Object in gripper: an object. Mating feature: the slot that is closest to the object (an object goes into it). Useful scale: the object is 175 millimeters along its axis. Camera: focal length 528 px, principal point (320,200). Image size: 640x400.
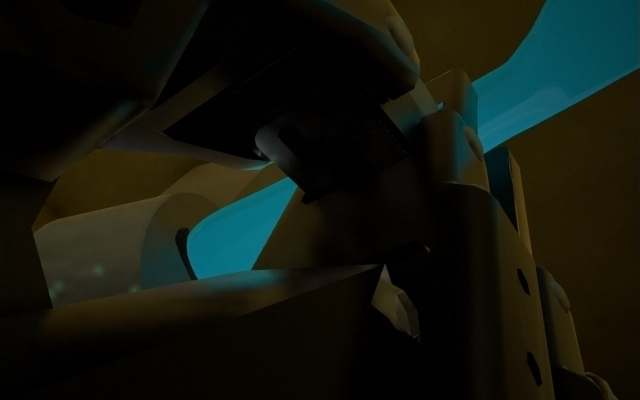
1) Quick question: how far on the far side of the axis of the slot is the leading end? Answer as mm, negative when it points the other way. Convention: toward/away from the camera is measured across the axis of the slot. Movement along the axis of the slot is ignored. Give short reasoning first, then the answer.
Leading end at (201,276), slot at (200,274)
Gap along the axis ≈ 1.7 mm
Pushed straight in, it lands at (196,277)
Its miss has a component of 4.1 px nearer to the camera
Scale that way ≈ 2.27 px/mm
Offset = 4.1 / 2.27 = 1.8 mm
Final answer: -1.8
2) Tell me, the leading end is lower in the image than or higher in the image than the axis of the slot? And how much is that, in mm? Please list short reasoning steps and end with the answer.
Leading end at (201,276), slot at (200,274)
Gap along the axis ≈ 1.7 mm
Pushed straight in, it lands at (196,277)
Its miss has a component of 1.7 px toward the bottom of the picture
Scale that way ≈ 3.71 px/mm
Offset = 1.7 / 3.71 = 0.5 mm
Final answer: Lower, 0.5 mm
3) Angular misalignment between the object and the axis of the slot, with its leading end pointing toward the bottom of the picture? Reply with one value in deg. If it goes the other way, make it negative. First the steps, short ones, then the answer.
Leading end at (201,276)
50 mm back along its center line: (358,188)
If it were straight, that would be at (378,250)
The difference has a component of 65.0 px toward the top of the picture
At about 4.27 px/mm, that's 65.0 / 4.27 = 15.2 mm
Its rear end leans asin(15.2 / 50) = 18° that way, so its leading end points toward the bottom of the picture
Final answer: +18
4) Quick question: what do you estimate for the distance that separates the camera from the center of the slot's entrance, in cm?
14.9 cm
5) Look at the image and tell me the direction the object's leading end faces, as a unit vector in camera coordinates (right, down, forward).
[-0.82, 0.47, 0.34]
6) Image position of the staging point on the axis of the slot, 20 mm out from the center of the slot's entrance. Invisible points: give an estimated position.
(263,265)
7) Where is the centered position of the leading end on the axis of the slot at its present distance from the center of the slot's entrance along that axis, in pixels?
(205,274)
